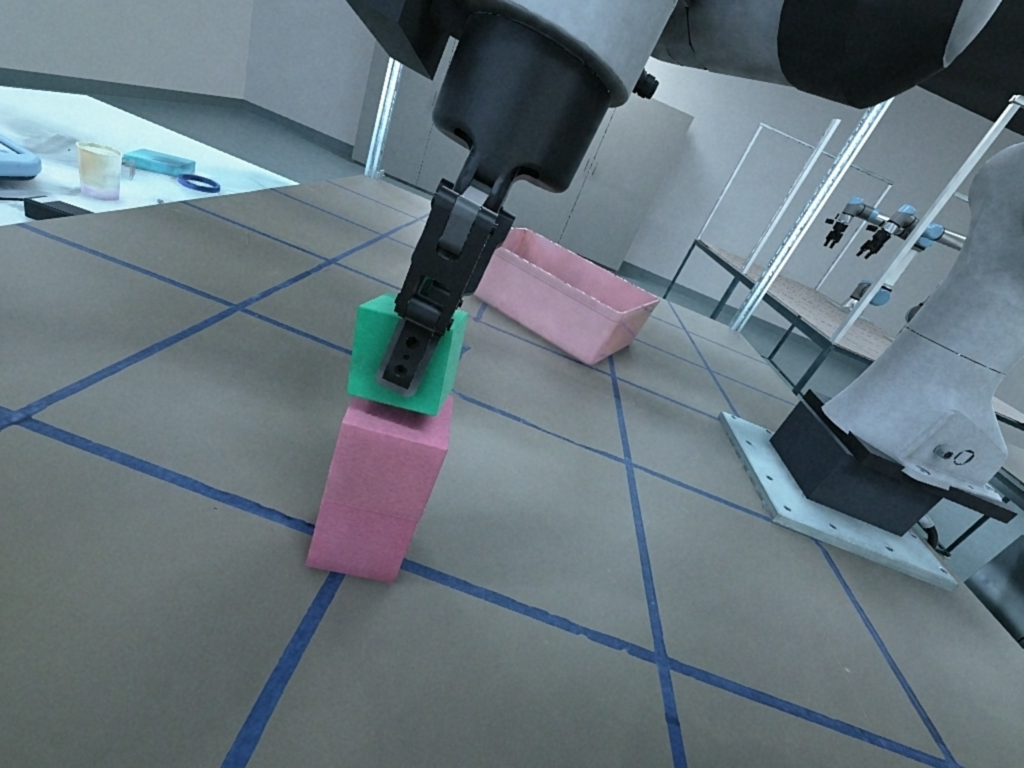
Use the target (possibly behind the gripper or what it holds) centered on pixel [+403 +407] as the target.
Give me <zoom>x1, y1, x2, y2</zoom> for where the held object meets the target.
<zoom>270, 260, 520, 510</zoom>
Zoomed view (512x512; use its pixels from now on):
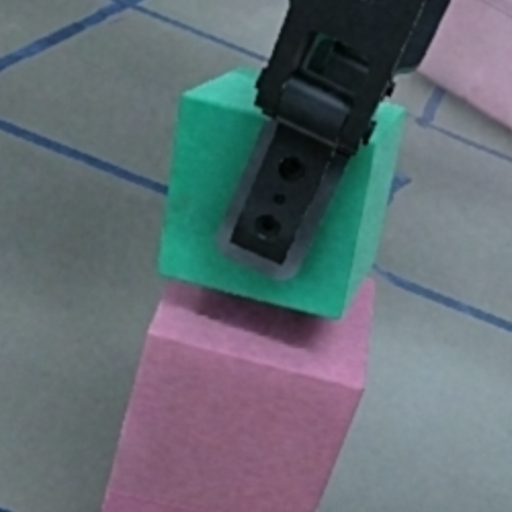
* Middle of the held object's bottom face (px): [274, 268]
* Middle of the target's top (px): [273, 302]
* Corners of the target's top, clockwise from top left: [192, 225], [376, 278], [366, 389], [145, 331]
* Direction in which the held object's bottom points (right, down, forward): [-0.23, 0.91, 0.33]
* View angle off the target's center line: 56°
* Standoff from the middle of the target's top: 10.8 mm
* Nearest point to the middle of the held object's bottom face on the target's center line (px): [283, 271]
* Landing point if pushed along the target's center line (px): [264, 298]

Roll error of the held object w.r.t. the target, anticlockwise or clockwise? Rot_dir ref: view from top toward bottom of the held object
Clockwise

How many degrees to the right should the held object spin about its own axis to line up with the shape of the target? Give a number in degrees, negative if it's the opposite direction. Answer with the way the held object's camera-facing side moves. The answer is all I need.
11

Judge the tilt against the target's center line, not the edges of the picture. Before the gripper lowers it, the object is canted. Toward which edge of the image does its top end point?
Left

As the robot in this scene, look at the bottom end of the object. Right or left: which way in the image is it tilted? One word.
right

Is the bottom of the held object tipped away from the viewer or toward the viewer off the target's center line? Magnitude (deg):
Toward, 9°

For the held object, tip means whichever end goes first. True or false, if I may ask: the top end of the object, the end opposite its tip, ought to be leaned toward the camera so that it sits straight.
True

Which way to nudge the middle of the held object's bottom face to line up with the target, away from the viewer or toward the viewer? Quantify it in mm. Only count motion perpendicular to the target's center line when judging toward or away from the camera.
Toward, 0.4 mm
